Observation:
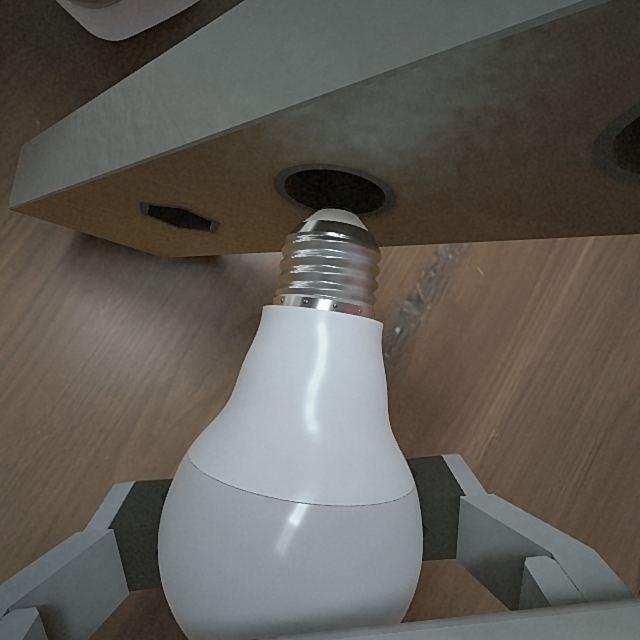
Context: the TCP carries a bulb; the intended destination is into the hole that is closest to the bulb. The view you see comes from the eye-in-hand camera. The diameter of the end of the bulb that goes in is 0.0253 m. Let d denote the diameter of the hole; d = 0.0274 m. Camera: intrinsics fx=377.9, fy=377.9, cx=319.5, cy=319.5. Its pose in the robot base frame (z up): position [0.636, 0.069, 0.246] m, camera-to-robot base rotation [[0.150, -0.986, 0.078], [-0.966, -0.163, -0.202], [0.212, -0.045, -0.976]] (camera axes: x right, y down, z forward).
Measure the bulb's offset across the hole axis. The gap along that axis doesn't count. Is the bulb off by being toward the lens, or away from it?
Toward the lens, 4.0 mm.
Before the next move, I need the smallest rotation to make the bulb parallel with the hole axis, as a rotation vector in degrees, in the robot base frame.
[0, 0, 0]
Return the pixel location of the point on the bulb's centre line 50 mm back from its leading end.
(309, 406)
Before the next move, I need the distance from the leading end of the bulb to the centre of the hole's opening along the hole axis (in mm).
5.5 mm
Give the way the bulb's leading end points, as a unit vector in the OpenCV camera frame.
[0.14, -0.99, 0.08]
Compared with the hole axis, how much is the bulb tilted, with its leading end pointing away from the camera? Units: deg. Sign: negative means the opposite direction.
0
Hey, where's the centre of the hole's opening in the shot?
(334, 194)
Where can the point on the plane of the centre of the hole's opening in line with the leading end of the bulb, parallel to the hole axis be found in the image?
(341, 189)
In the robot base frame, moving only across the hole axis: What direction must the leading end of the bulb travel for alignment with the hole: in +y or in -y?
+y
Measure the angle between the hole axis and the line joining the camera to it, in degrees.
67°
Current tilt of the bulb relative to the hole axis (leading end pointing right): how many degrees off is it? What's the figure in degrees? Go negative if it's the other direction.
0
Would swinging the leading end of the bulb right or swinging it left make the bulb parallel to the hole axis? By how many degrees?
0°
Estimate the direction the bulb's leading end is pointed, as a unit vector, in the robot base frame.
[1.00, 0.01, -0.01]
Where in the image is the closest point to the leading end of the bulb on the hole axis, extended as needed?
(331, 214)
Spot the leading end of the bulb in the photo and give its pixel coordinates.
(338, 209)
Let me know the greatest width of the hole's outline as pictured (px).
103 px
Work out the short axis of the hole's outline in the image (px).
43 px
